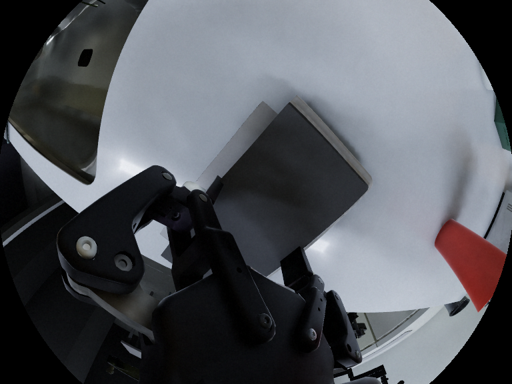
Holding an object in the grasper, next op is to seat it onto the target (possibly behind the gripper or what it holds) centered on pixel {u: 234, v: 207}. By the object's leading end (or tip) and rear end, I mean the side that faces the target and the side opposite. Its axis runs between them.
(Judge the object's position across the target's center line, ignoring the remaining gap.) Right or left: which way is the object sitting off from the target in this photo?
right

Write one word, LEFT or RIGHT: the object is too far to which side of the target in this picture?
RIGHT

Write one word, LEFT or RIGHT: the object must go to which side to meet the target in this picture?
LEFT
